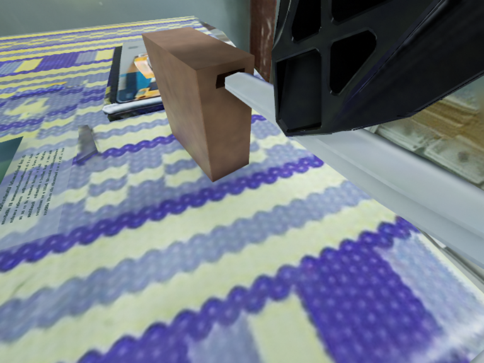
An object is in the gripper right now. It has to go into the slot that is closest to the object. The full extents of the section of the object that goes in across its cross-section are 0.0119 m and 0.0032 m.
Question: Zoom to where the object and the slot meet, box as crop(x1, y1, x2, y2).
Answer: crop(200, 20, 300, 120)
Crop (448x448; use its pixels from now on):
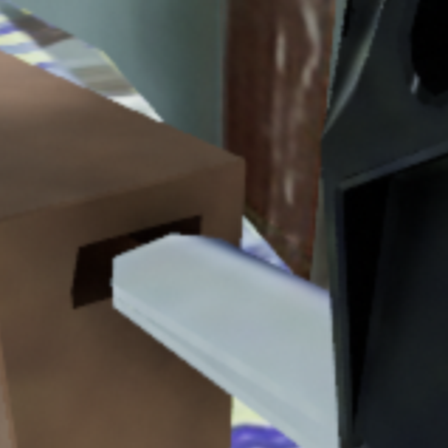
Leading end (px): (143,257)
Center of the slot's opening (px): (137,261)
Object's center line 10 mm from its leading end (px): (214,300)
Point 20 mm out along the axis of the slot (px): (291,354)
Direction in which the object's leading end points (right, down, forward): [-0.59, -0.62, 0.52]
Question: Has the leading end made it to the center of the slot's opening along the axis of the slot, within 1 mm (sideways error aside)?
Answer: Yes
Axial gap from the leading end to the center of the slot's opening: 0.2 mm
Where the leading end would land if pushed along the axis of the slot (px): (141,256)
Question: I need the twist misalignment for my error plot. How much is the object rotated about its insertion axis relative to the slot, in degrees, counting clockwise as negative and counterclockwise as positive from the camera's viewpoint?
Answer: 6°
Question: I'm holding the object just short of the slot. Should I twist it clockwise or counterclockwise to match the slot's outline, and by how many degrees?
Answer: Clockwise, 6 degrees.
